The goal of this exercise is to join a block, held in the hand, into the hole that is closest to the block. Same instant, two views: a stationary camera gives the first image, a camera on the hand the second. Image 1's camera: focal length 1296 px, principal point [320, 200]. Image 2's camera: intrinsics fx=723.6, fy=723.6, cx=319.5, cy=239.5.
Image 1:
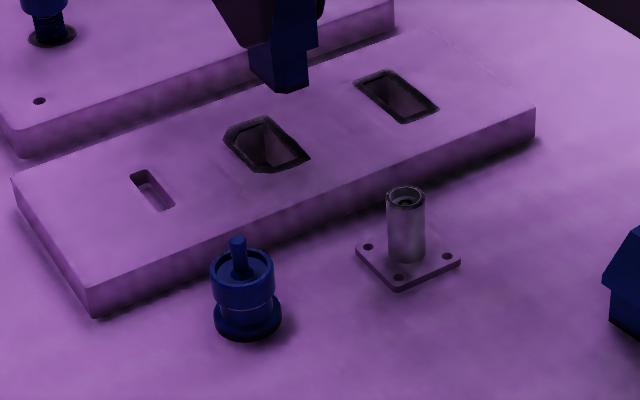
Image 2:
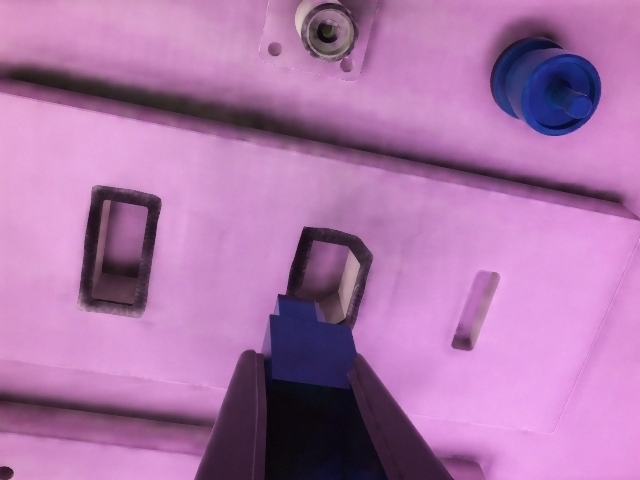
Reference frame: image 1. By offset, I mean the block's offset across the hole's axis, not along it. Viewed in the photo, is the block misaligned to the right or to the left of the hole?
Right

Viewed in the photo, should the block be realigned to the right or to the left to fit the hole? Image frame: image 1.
Left

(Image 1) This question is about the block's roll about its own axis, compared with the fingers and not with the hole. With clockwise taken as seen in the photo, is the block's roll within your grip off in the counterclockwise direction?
No

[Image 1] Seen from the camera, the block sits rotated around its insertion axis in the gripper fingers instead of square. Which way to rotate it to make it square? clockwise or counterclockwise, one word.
counterclockwise

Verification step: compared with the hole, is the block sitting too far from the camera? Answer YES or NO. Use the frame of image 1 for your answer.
YES

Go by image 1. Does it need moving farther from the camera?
No.

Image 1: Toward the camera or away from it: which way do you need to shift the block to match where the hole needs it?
Toward
